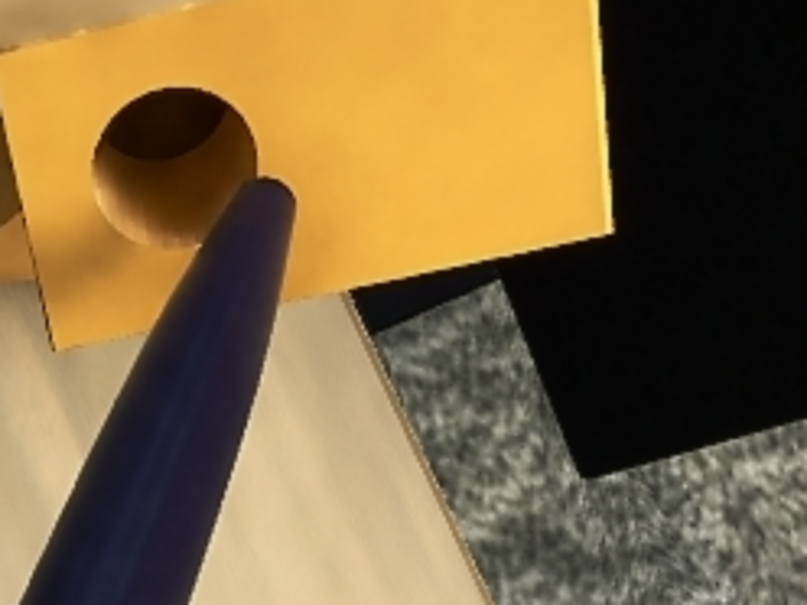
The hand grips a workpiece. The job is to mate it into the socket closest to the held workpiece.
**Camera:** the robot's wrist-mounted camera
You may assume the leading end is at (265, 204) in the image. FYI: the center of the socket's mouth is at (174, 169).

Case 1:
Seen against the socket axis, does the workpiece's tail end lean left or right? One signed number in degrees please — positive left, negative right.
+21

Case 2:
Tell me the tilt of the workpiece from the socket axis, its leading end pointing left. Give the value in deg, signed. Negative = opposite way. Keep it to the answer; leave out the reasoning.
-21

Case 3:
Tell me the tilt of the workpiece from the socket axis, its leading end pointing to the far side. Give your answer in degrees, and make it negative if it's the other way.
-11

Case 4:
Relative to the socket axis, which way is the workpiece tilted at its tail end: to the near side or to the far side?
far side

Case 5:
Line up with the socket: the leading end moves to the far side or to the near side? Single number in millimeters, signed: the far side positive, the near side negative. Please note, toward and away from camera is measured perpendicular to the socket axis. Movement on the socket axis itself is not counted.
-2.7

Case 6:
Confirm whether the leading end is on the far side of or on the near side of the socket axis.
far side

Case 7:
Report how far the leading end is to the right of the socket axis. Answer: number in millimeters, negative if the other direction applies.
+6.2

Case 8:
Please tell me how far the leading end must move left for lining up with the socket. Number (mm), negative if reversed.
+6.2
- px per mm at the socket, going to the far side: 11.7
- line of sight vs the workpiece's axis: 35°
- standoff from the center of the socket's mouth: 7.4 mm
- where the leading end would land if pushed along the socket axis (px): (256, 177)
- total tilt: 24°
